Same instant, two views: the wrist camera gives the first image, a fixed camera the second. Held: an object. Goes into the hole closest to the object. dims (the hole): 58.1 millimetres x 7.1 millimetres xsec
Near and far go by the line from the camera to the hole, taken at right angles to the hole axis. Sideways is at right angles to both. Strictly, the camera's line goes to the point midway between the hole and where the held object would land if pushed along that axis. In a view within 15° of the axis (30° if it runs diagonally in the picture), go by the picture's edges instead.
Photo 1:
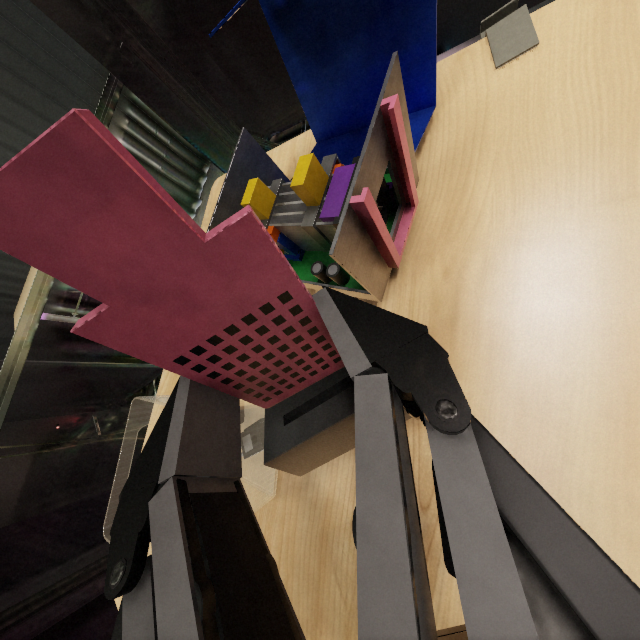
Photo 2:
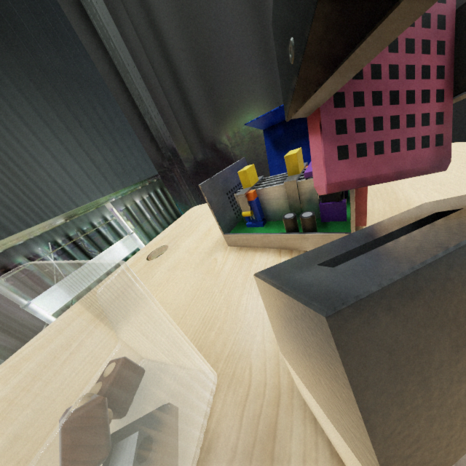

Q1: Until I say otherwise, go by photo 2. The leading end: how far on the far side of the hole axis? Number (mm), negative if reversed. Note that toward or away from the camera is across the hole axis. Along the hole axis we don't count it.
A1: 3
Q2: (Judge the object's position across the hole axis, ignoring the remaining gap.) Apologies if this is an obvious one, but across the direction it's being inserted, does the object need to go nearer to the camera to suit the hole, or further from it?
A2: nearer
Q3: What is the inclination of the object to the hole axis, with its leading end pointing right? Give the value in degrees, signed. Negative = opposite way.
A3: -13.5
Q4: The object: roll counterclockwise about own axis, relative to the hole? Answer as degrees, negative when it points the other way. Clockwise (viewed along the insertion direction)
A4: 1.1
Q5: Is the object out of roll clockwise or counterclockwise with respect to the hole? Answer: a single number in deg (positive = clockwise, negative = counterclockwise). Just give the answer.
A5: -1.1
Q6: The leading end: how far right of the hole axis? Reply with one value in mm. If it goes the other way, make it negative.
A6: 3
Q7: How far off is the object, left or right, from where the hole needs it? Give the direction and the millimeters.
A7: 3 mm right
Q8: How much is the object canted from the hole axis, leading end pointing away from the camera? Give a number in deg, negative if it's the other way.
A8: 1.2
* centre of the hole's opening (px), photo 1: [320, 398]
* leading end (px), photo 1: [309, 382]
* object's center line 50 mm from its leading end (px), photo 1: [251, 339]
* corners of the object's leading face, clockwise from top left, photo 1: [268, 402], [351, 355], [354, 361], [269, 409]
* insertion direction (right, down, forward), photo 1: [0.56, 0.62, 0.56]
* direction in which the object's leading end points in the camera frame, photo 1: [0.41, 0.55, 0.73]
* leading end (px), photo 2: [387, 182]
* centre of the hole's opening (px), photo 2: [393, 235]
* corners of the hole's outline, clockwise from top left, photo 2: [316, 265], [436, 212], [464, 208], [333, 267]
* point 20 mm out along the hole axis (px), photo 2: [372, 181]
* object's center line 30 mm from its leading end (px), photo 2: [384, 85]
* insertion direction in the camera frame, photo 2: [0.34, 0.94, -0.02]
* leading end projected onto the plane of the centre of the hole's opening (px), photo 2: [406, 230]
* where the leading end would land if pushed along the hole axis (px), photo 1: [327, 395]
